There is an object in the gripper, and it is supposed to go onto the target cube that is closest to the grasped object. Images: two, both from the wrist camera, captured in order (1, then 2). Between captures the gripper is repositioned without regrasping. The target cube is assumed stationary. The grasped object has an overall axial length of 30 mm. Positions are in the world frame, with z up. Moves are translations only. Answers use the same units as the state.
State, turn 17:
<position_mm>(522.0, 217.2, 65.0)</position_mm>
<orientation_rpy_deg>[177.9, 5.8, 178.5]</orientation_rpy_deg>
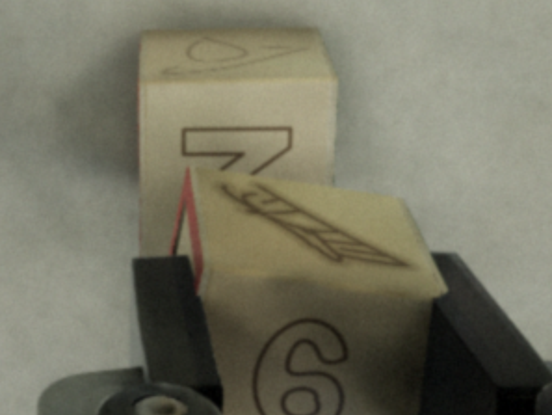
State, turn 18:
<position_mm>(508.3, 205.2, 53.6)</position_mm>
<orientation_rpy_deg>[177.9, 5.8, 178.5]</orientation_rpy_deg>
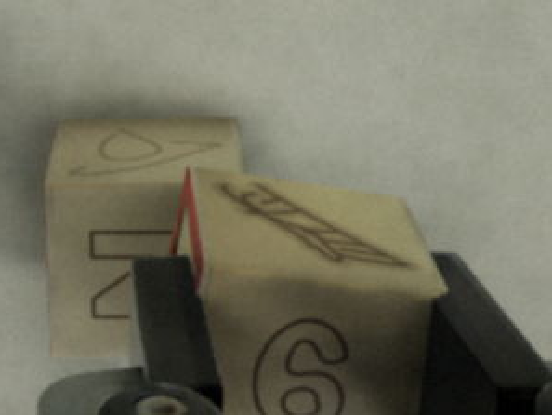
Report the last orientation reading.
[177.9, 5.8, 178.5]
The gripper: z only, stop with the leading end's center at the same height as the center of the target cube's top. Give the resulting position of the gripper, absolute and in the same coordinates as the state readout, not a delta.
(508.3, 205.2, 44.7)
